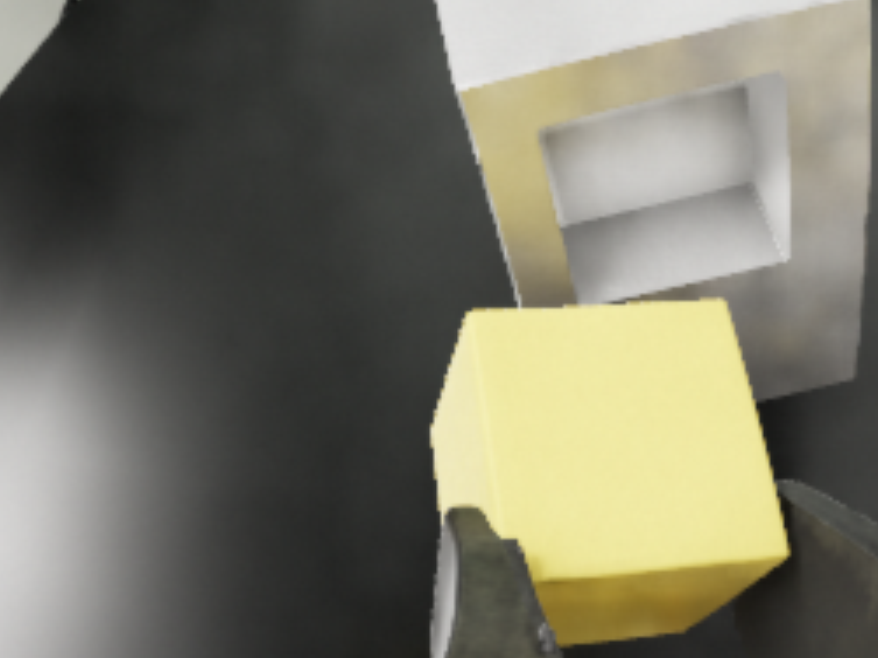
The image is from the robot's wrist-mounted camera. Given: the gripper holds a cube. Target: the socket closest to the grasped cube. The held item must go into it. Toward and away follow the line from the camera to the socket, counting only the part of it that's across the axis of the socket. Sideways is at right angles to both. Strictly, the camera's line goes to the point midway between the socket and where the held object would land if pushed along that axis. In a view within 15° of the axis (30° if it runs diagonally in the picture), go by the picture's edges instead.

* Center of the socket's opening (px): [676, 197]
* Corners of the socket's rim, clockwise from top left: [535, 127], [784, 68], [791, 259], [576, 309]
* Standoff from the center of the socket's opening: 25.6 mm
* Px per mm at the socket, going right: 6.4
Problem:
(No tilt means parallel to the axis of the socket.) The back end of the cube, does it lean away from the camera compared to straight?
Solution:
Yes
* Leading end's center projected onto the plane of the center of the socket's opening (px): [541, 242]
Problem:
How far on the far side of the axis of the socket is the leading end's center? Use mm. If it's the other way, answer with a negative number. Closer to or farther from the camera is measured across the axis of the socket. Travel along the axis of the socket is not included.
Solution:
+0.5
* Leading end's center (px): [569, 367]
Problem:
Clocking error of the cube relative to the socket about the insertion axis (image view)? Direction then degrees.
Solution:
CW 20 deg
